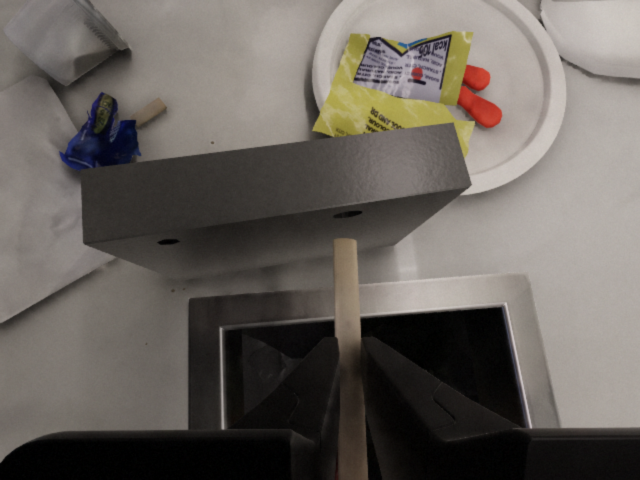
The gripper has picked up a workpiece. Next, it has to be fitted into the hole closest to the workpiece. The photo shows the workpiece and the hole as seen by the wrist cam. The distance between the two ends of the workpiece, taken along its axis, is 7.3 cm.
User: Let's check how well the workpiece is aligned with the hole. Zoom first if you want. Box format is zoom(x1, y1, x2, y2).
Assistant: zoom(270, 180, 410, 320)
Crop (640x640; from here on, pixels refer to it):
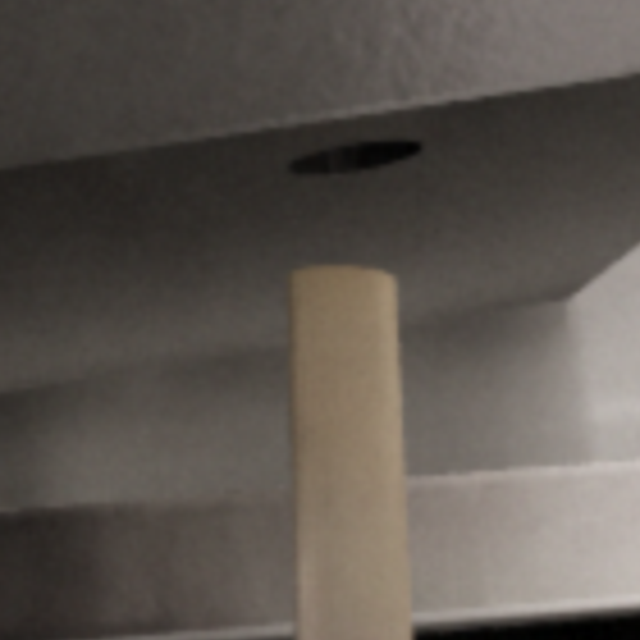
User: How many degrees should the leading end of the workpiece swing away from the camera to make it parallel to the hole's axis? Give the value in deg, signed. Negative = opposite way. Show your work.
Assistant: If it were straight, the workpiece would be seen about 78° from end-on
It's seen about 69° from end-on
Its back end leans 78 - 69 = 9° closer to the camera, so its leading end points farther from the camera
=> -9
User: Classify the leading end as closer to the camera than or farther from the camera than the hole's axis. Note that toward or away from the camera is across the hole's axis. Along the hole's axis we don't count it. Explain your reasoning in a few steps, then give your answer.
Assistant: Leading end at (340, 278), hole at (354, 158)
Gap along the axis ≈ 8.0 mm
Pushed straight in, it lands at (320, 178)
Its miss has a component of 13.3 px farther from the camera
Scale that way ≈ 3.53 px/mm
Offset = 13.3 / 3.53 = 3.8 mm
=> farther
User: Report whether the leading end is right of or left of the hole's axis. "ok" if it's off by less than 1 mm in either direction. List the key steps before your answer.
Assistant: Leading end at (340, 278), hole at (354, 158)
Gap along the axis ≈ 8.0 mm
Pushed straight in, it lands at (320, 178)
Its miss has a component of 37.5 px left
Scale that way ≈ 13.23 px/mm
Offset = 37.5 / 13.23 = 2.8 mm
=> left
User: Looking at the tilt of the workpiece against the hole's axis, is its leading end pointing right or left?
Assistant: right
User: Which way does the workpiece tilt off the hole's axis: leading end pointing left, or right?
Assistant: right
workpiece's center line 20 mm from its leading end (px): (350, 539)
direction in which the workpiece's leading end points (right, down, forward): [-0.01, -0.93, 0.36]
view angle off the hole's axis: 74 degrees
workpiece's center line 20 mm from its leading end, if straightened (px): (393, 540)
